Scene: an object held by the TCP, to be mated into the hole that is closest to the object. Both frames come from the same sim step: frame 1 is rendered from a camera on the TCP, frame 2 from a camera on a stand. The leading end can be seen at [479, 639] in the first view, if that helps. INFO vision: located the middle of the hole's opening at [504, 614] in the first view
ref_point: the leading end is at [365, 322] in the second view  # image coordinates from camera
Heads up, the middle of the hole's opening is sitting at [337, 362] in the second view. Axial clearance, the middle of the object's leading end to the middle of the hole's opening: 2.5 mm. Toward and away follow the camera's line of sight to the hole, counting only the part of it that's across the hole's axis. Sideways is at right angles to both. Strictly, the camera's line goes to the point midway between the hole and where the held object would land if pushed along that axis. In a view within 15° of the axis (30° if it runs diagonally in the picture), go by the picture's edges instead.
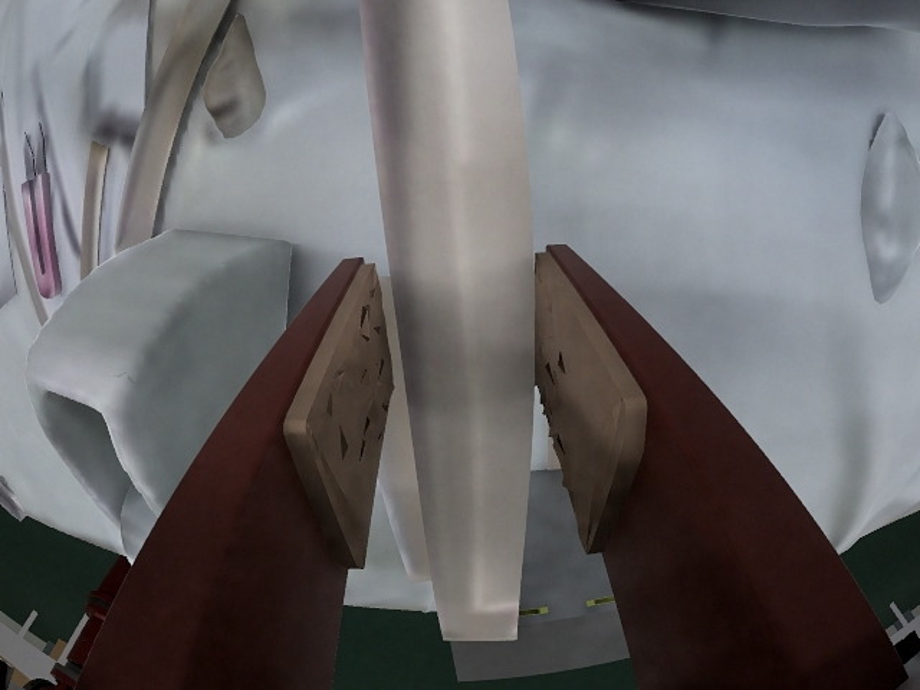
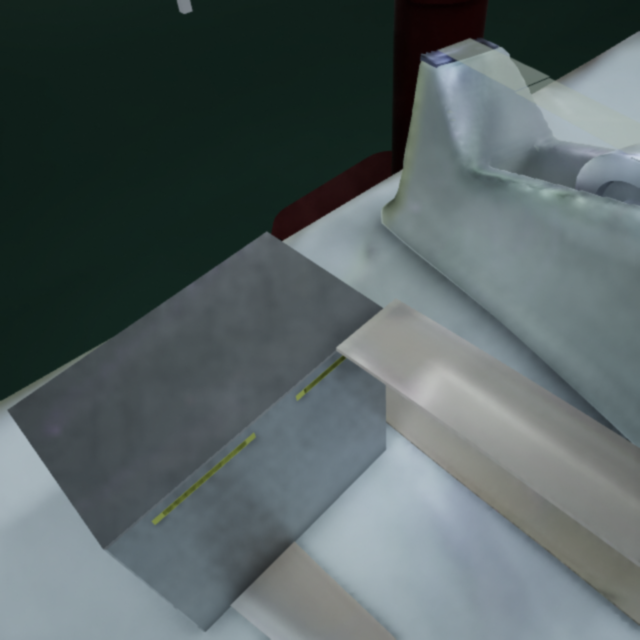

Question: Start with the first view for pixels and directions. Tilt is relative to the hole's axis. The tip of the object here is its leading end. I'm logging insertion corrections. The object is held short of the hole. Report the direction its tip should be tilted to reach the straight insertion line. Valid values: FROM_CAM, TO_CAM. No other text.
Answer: TO_CAM

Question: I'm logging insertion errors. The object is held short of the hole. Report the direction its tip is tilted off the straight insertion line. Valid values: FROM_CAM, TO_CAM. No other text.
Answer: FROM_CAM

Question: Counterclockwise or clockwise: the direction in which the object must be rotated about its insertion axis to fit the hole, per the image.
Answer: counterclockwise

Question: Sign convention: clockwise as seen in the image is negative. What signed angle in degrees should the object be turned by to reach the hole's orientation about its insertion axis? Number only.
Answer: 6

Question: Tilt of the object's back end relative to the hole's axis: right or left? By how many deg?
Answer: 0°

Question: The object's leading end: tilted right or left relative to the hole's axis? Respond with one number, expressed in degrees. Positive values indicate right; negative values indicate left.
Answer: 0

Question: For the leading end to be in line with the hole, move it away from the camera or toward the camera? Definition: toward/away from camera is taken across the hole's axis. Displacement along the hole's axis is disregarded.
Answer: away

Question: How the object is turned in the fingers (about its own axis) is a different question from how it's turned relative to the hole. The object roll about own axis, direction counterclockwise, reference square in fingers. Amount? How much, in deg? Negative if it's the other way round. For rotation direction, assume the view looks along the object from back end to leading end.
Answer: -6
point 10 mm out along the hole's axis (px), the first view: [504, 600]
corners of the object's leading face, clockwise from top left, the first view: [443, 637], [516, 638], [516, 641], [443, 640]
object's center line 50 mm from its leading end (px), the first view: [473, 561]
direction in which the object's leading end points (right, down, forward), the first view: [0.07, 0.90, 0.43]
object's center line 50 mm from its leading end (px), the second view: [533, 429]
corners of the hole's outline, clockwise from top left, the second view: [303, 389], [368, 333], [368, 338], [304, 393]
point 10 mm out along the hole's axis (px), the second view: [363, 383]
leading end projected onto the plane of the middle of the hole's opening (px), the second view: [358, 317]
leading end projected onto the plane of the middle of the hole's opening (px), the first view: [480, 643]

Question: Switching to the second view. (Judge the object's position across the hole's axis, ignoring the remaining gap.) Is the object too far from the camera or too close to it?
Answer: Too close to the camera, by 5.6 mm.

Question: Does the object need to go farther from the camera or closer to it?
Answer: Farther from the camera, by 5.6 mm.
